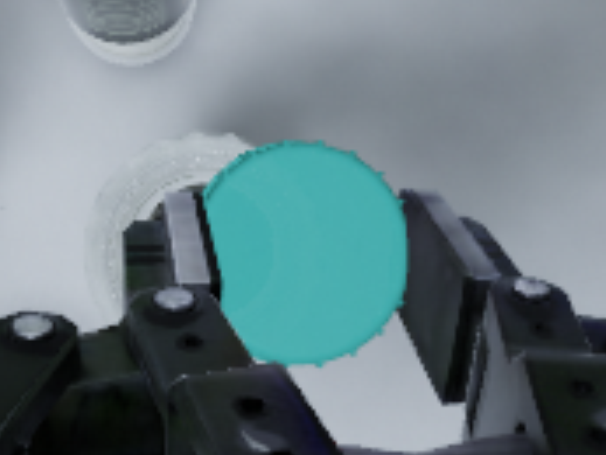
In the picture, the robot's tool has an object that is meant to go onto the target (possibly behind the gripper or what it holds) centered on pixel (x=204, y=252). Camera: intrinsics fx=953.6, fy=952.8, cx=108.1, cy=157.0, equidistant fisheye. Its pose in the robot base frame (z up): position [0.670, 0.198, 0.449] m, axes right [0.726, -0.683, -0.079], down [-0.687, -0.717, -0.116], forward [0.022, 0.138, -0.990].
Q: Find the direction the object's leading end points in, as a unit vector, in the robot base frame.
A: [-0.03, 0.06, -1.00]

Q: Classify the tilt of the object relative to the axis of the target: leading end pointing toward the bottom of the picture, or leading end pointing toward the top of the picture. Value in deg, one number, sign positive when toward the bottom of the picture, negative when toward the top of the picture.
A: -1.6

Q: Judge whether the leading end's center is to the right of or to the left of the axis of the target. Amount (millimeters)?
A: Right, 16.1 mm

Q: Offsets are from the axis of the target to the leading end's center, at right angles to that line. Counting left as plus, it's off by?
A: -16.1 mm

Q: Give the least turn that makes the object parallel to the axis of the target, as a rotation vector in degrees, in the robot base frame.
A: [-4, -2, 0]

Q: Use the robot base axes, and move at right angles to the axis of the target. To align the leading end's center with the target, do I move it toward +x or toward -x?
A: -x

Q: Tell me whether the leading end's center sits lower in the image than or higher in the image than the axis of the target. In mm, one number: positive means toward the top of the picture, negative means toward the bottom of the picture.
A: -0.6

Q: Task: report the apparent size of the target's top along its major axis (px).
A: 246 px

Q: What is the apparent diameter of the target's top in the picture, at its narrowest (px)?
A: 240 px

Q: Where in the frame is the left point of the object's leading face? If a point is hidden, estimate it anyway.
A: [182, 254]

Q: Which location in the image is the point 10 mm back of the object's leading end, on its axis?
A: [304, 254]

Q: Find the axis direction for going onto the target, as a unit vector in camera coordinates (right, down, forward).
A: [0.08, 0.12, 0.99]

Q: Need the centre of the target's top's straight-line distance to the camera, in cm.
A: 18.3 cm

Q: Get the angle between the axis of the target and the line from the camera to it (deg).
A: 1.6°

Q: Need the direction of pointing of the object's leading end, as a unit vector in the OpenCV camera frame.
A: [0.02, 0.09, 1.00]

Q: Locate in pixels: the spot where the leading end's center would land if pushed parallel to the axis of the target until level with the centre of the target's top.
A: [288, 254]
